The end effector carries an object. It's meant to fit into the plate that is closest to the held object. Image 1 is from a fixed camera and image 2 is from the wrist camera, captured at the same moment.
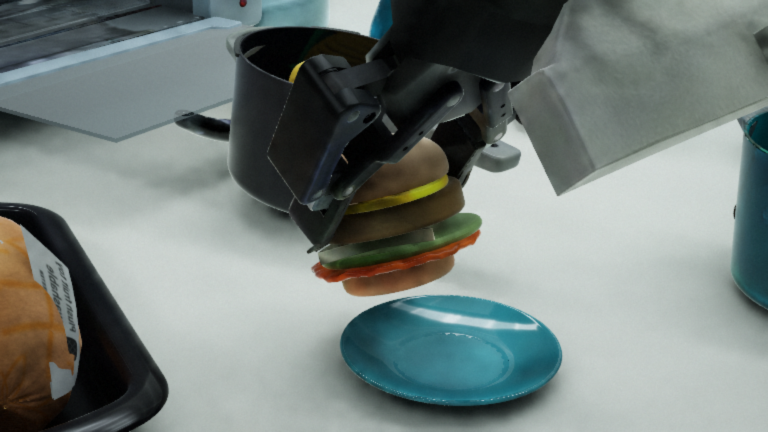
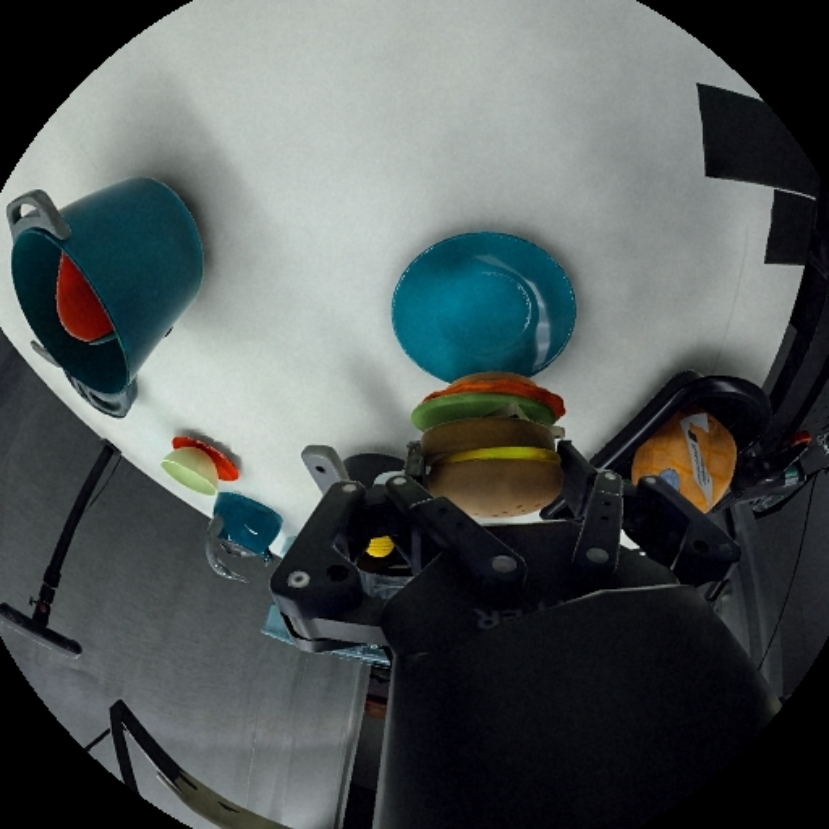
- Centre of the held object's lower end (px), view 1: [400, 280]
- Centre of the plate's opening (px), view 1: [451, 343]
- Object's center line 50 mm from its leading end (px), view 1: [374, 175]
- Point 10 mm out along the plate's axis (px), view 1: [452, 323]
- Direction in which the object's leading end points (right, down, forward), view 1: [0.24, 0.96, 0.16]
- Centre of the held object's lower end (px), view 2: [491, 390]
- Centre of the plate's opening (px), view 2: [484, 322]
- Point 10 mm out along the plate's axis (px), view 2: [485, 333]
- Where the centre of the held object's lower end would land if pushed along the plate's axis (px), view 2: [489, 364]
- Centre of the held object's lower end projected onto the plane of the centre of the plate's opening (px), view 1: [399, 323]

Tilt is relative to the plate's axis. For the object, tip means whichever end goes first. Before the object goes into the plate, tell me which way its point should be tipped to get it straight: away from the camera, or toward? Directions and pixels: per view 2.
Away

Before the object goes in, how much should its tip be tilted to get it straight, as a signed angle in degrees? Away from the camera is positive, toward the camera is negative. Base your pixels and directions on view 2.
+20°

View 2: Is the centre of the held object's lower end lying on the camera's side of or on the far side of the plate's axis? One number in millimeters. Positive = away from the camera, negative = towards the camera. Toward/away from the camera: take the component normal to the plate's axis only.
30

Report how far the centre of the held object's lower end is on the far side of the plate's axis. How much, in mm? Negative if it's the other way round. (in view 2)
30

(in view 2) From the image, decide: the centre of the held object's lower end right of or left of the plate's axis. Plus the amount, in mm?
Right, 1 mm

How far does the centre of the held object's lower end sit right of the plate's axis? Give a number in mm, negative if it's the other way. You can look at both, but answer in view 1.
-24

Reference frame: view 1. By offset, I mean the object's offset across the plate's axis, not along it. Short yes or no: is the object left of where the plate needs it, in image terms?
Yes
